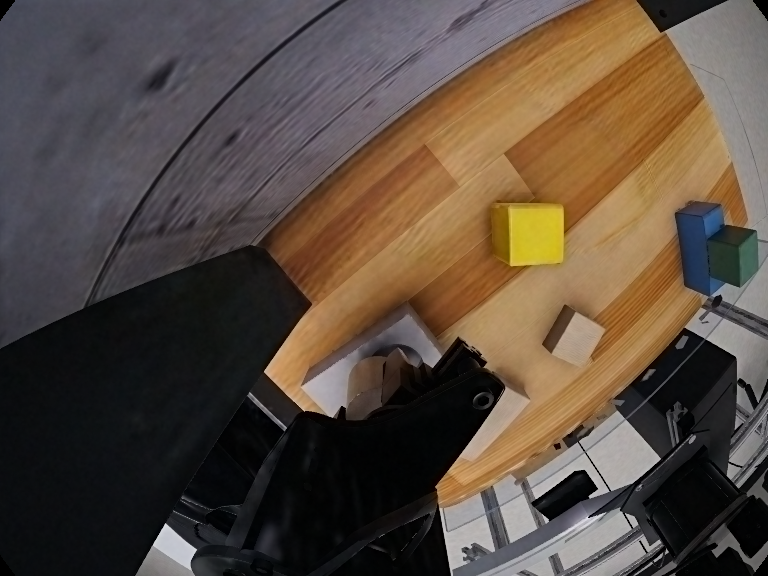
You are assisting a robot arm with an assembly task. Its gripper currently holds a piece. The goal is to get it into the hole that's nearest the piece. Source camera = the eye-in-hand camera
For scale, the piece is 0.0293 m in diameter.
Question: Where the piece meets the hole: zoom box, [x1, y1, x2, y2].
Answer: [290, 280, 470, 460]
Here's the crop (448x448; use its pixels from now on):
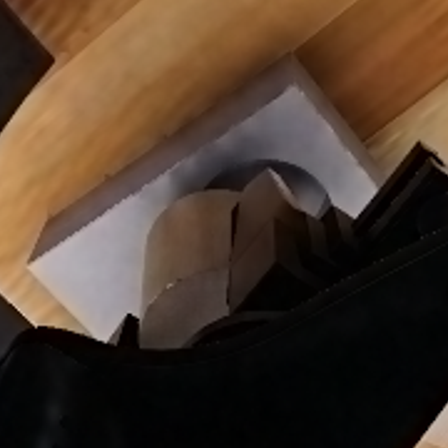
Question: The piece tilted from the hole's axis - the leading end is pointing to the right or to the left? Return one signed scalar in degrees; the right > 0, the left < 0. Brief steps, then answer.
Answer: Leading end at (217, 253)
20 mm back along its center line: (221, 307)
If it were straight, that would be at (212, 309)
The difference has a component of 8.9 px to the right
At about 5.52 px/mm, that's 8.9 / 5.52 = 1.6 mm
Its rear end leans asin(1.6 / 20) = 5° that way, so its leading end points to the left
Answer: -5
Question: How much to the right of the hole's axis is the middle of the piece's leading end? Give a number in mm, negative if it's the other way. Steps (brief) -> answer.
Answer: Leading end at (217, 253), hole at (264, 222)
Gap along the axis ≈ 10.4 mm
Pushed straight in, it lands at (219, 228)
Its miss has a component of 44.9 px to the left
Scale that way ≈ 4.67 px/mm
Offset = 44.9 / 4.67 = 9.6 mm
Answer: -9.6
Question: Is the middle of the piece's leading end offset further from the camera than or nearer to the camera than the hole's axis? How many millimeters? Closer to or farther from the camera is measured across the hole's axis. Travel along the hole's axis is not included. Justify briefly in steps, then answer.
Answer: Leading end at (217, 253), hole at (264, 222)
Gap along the axis ≈ 10.4 mm
Pushed straight in, it lands at (219, 228)
Its miss has a component of 6.6 px further from the camera
Scale that way ≈ 4.01 px/mm
Offset = 6.6 / 4.01 = 1.6 mm
Answer: further, 1.6 mm
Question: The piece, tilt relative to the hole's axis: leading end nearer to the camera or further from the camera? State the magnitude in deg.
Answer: further, 1°
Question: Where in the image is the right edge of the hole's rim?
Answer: (334, 223)
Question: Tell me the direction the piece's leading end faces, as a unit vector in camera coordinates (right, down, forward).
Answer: [-0.06, -0.24, 0.97]
